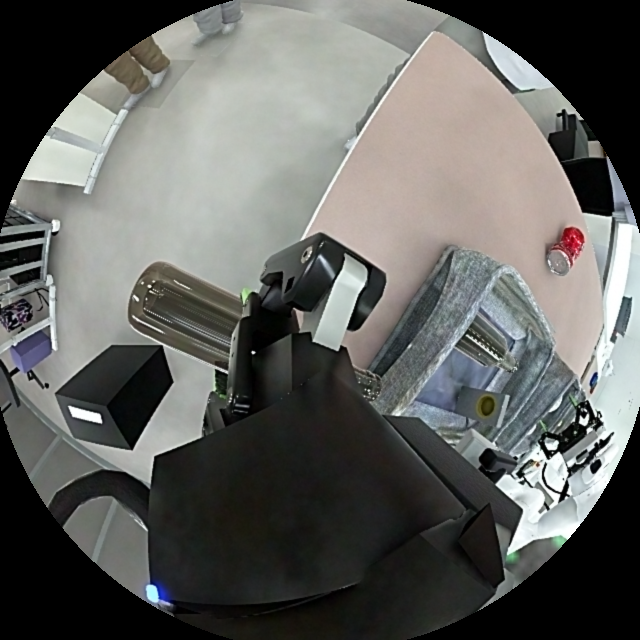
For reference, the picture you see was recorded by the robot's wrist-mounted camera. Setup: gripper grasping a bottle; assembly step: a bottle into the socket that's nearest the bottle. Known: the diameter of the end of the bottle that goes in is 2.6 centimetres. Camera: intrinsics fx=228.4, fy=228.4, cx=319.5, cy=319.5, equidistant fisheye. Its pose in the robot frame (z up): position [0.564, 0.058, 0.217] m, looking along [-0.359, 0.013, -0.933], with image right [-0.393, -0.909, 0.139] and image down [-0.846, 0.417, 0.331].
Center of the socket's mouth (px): [486, 406]
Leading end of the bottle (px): [373, 388]
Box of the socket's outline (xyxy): [477, 395, 494, 416]
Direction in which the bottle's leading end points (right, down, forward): [0.85, 0.40, 0.33]
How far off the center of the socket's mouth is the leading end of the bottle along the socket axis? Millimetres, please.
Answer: Unclear at this size: about 185 to 222 mm. A closer look would settle it.
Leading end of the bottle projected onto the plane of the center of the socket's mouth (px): [484, 411]
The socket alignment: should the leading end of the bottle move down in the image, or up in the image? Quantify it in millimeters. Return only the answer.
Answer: 7.2 mm up
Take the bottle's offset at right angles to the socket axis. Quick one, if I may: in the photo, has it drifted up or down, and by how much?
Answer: Down, 7.2 mm
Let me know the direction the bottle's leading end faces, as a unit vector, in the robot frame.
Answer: [-0.80, -0.60, -0.06]
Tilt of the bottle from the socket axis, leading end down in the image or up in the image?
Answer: Down
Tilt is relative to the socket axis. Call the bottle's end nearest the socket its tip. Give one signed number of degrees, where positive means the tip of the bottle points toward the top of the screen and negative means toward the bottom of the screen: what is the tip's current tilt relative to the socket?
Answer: -4
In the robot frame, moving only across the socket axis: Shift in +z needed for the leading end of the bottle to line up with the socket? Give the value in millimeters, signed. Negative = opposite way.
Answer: -3.5
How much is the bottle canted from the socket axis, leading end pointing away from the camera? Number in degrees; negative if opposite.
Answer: 6
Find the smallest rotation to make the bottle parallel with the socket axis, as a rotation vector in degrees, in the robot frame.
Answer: [-2, 3, 6]
